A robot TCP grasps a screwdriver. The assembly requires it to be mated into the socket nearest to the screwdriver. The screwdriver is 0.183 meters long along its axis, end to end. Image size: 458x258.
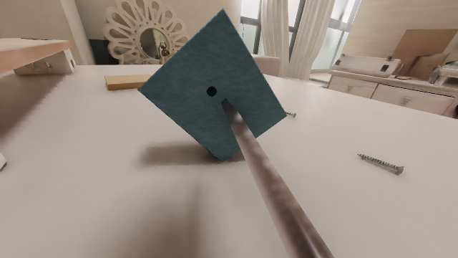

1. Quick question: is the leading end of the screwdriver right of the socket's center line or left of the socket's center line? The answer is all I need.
Right
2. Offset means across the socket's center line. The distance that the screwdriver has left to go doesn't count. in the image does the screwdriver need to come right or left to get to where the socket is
left
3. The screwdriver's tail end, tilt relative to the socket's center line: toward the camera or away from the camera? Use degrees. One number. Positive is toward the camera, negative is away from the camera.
1
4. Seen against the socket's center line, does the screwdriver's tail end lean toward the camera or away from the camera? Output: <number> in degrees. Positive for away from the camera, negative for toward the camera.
-1
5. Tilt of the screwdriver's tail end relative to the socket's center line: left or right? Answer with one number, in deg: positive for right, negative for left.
1
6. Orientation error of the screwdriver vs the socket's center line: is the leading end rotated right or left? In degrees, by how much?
1 deg left
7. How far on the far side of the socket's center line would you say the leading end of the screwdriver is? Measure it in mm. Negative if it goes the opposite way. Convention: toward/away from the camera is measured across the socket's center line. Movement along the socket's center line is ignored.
2.0
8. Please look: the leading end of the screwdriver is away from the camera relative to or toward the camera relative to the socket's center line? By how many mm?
2.0 mm away
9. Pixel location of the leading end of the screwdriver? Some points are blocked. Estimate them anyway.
(224, 100)
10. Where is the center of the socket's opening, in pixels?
(211, 91)
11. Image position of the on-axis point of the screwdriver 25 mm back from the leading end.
(235, 121)
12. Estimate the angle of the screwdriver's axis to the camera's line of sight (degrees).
20
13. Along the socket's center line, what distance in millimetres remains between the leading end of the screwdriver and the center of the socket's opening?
14.7 mm
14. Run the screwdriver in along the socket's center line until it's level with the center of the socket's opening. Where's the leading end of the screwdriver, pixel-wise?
(220, 92)
